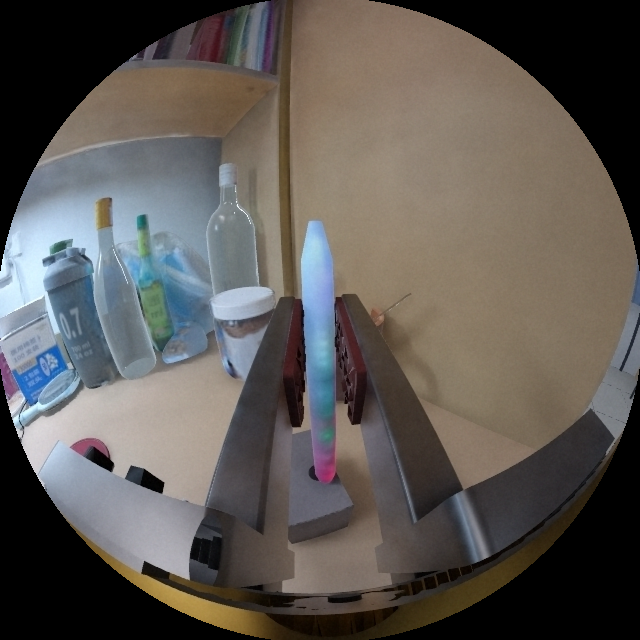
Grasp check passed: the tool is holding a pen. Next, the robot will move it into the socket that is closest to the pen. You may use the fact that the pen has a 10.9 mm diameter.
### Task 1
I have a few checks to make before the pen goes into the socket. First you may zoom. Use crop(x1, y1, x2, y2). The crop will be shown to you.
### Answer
crop(260, 410, 360, 510)
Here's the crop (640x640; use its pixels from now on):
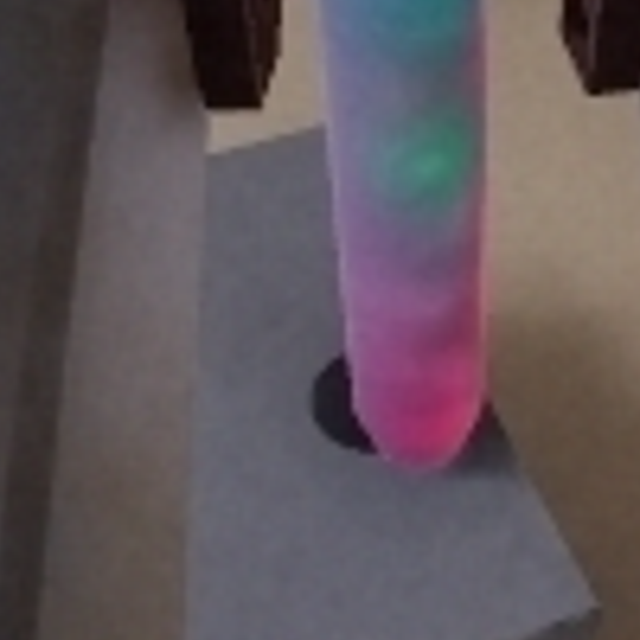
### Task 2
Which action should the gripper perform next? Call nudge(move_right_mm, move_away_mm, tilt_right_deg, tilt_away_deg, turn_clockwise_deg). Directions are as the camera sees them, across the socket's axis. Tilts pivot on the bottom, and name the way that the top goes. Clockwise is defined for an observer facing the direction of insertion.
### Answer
nudge(-3.9, 5.3, 1, -5, 0)
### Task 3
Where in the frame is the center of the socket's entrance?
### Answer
(374, 399)
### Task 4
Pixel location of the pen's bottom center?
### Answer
(419, 433)
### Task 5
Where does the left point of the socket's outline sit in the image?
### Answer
(309, 400)
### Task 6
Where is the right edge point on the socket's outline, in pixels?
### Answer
(439, 396)
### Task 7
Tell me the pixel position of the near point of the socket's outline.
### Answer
(376, 453)
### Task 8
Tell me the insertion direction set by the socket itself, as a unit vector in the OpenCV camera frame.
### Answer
[0.02, 0.92, 0.39]
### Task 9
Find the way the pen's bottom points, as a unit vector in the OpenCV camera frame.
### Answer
[0.04, 0.95, 0.30]
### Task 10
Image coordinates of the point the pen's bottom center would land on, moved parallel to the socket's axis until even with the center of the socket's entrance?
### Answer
(419, 445)
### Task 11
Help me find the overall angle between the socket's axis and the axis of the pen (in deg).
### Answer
5°
